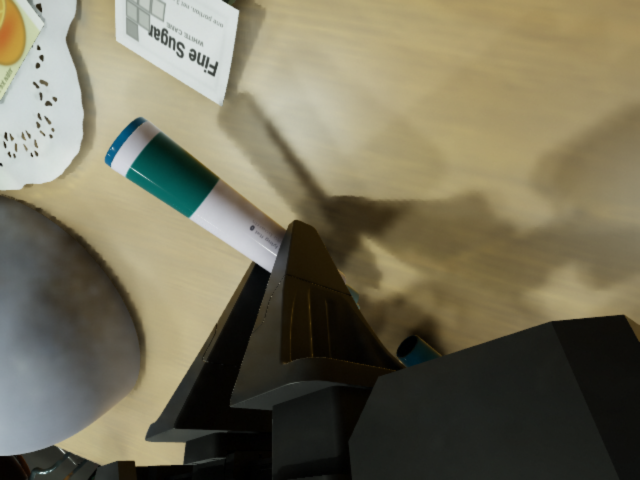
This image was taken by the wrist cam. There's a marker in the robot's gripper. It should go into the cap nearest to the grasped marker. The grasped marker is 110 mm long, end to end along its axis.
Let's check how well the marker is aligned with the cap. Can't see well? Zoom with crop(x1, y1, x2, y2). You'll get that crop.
crop(330, 280, 460, 410)
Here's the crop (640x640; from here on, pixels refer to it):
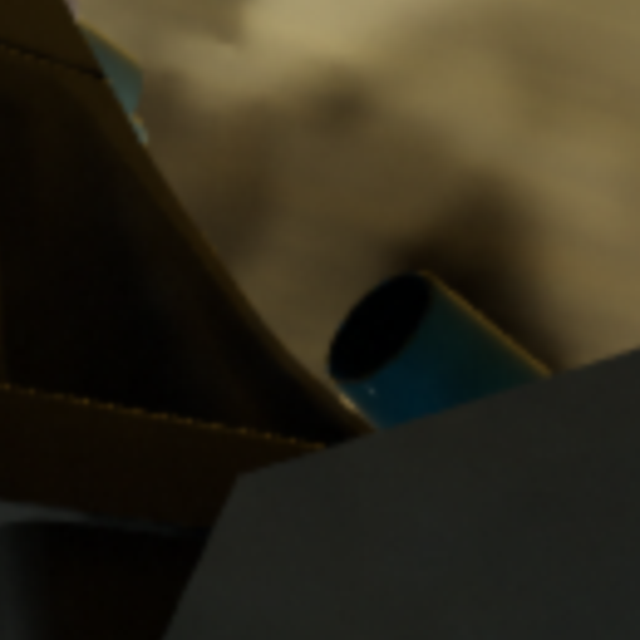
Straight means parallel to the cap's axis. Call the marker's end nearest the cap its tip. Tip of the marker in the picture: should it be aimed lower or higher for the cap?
lower
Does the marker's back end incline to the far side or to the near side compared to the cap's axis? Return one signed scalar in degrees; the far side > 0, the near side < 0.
-14
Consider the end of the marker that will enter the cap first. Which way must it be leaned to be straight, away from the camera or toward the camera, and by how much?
Toward the camera, 14°
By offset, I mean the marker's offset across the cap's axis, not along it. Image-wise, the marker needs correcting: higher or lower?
Higher
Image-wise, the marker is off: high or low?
Low
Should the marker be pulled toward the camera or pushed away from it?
pushed
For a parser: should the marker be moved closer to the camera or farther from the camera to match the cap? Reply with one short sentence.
It should be moved farther from the camera.
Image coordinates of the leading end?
(141, 146)
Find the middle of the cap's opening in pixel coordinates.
(378, 326)
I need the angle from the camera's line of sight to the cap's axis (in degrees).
64°
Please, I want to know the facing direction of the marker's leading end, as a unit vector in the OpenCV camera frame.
[0.74, 0.58, 0.34]
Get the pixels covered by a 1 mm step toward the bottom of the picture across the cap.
10.8
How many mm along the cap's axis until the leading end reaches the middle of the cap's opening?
30.0 mm
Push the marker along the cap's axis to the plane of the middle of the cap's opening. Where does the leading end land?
(378, 371)
